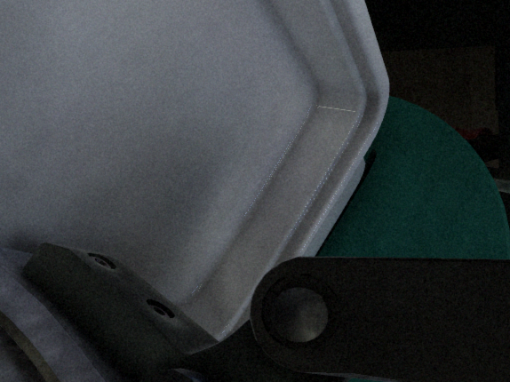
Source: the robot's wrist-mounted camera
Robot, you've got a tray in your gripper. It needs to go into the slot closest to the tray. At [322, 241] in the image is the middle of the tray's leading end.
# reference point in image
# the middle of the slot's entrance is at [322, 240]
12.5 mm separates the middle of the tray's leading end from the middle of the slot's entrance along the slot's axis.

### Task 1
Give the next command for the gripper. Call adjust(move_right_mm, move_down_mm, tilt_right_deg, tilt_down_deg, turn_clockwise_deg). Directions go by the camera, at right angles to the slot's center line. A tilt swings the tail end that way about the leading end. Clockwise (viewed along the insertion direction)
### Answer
adjust(-3.4, -3.4, 0, -1, 0)
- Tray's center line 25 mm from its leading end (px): [298, 223]
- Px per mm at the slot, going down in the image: 2.7
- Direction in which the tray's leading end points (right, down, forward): [0.39, 0.32, 0.87]
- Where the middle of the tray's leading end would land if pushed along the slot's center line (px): [331, 248]
